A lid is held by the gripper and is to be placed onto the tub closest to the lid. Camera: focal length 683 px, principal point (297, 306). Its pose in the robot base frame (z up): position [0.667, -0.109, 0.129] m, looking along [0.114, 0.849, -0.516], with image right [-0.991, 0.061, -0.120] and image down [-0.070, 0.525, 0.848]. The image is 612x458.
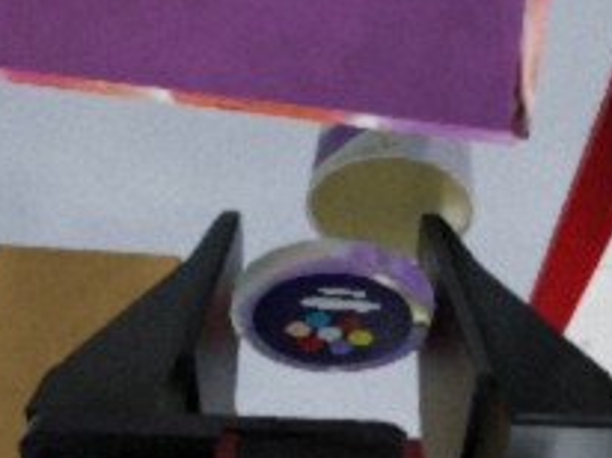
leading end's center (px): (332, 304)
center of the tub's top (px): (388, 214)
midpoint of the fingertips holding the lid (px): (332, 256)
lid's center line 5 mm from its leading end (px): (332, 322)
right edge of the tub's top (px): (444, 218)
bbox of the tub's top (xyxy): [334, 177, 444, 246]
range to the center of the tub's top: 18.0 cm
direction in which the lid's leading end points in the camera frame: [0.05, -0.81, 0.58]
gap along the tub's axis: 28.8 mm
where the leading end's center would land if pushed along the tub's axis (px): (342, 210)
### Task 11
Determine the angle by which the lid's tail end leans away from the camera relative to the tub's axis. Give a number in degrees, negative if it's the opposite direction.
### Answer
-4
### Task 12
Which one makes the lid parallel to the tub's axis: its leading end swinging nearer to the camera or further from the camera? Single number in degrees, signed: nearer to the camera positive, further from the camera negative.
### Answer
+4
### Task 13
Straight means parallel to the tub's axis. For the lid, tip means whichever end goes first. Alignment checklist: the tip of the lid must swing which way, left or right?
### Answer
right
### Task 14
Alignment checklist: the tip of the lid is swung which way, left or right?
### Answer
left
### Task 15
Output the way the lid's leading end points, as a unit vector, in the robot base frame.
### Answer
[0.08, 0.07, -0.99]
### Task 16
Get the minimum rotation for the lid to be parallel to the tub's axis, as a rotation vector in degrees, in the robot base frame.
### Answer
[-4, 5, 0]
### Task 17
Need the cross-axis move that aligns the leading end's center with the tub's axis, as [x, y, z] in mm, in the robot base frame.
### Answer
[-11.9, 0.4, 0.0]
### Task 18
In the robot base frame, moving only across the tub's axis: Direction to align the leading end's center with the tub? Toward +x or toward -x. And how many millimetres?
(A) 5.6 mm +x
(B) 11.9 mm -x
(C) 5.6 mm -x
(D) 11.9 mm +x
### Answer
B
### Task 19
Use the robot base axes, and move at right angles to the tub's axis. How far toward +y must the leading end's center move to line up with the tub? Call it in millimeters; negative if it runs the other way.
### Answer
+0.4
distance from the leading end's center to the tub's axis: 11.9 mm
